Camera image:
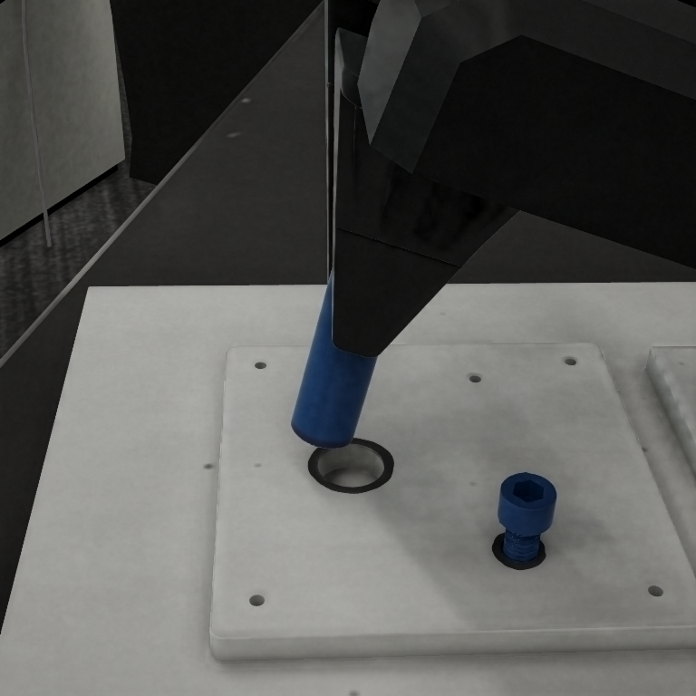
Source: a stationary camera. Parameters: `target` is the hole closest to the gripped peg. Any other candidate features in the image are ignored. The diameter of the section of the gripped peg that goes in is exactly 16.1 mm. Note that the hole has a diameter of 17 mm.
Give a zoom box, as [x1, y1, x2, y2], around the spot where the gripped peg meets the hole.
[180, 320, 410, 550]
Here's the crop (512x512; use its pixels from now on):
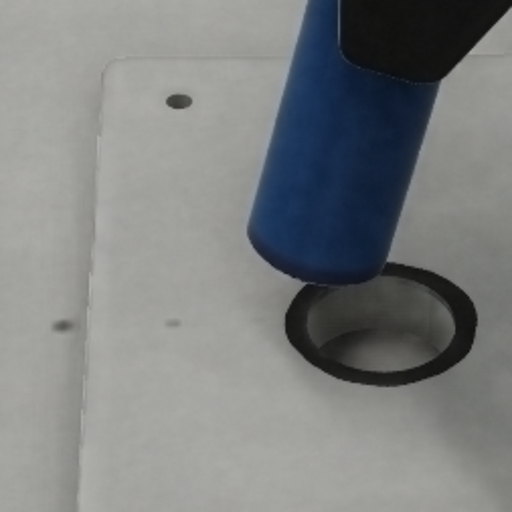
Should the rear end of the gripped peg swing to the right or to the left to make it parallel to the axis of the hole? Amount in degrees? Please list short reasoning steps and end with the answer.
Bottom at (315, 245)
20 mm back along its center line: (359, 96)
If it were straight, that would be at (318, 99)
The difference has a component of 41.4 px to the right
At about 9.35 px/mm, that's 41.4 / 9.35 = 4.4 mm
Its rear end leans asin(4.4 / 20) = 13° that way, so its bottom points to the left
Answer: left, 13°
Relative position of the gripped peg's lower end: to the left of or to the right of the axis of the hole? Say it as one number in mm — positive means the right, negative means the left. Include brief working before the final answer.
Bottom at (315, 245), hole at (381, 322)
Gap along the axis ≈ 13.0 mm
Pushed straight in, it lands at (314, 335)
Its miss has a component of 66.1 px to the left
Scale that way ≈ 8.75 px/mm
Offset = 66.1 / 8.75 = 7.6 mm
Answer: -7.6
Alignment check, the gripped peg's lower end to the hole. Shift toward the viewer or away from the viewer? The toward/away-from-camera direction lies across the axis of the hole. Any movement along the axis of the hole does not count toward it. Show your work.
Bottom at (315, 245), hole at (381, 322)
Gap along the axis ≈ 13.0 mm
Pushed straight in, it lands at (314, 335)
Its miss has a component of 14.0 px toward the viewer
Scale that way ≈ 5.67 px/mm
Offset = 14.0 / 5.67 = 2.5 mm
Answer: away
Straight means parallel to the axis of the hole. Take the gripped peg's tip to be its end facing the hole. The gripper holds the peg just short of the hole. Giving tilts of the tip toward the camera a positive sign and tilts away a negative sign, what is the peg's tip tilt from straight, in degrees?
+5°
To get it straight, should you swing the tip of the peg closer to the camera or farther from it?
farther
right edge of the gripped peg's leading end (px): (386, 260)
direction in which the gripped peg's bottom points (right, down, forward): [-0.25, 0.84, 0.48]
